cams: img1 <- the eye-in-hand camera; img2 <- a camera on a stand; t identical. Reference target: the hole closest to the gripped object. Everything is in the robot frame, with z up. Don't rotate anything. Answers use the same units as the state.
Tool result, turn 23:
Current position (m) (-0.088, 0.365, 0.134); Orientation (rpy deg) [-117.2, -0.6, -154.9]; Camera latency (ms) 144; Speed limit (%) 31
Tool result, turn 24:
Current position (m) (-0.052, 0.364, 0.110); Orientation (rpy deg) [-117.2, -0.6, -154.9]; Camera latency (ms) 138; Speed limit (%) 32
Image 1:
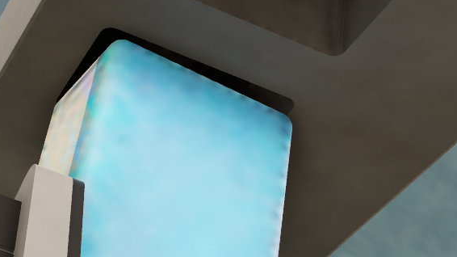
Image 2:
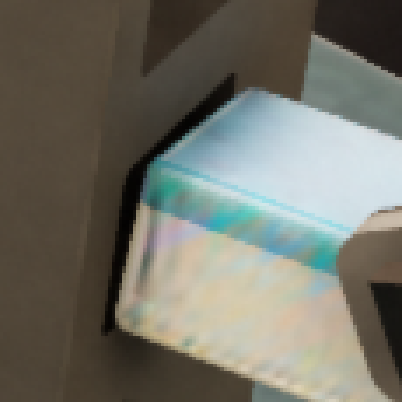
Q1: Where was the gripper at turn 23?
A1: (-0.088, 0.365, 0.134)
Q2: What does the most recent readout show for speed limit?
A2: 32%
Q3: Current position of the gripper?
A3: (-0.052, 0.364, 0.110)
